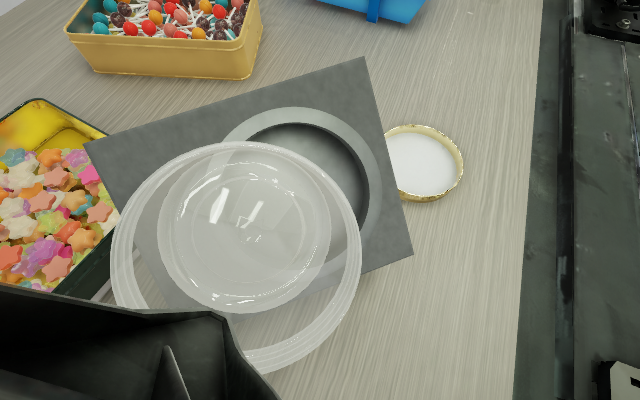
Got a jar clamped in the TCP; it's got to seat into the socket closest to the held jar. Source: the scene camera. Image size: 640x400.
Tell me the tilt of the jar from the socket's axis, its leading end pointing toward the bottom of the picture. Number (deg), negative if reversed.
4

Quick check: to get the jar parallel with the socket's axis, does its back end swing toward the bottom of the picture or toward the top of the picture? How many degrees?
down, 4 degrees

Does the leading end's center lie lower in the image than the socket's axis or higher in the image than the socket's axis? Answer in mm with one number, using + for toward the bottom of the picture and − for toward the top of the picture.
12.6

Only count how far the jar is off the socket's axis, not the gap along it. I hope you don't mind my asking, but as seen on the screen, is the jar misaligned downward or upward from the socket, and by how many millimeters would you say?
Downward, 12.6 mm

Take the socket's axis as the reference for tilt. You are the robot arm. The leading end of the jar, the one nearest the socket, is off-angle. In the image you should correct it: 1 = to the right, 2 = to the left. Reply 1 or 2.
1

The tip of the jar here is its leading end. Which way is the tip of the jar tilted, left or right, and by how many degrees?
Left, 3 degrees

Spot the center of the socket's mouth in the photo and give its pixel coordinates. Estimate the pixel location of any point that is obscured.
[297, 200]

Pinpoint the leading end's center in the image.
[249, 230]

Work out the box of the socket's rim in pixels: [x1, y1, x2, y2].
[218, 122, 369, 269]

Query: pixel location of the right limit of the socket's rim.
[369, 197]

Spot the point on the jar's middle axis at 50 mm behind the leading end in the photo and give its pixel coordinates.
[247, 265]

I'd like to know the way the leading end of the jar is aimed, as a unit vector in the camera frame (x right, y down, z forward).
[-0.22, -0.14, 0.97]

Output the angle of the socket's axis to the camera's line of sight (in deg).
13 degrees

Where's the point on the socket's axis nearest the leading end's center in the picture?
[299, 204]

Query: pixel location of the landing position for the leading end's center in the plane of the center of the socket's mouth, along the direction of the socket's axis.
[251, 224]

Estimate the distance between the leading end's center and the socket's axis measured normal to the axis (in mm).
28.3 mm
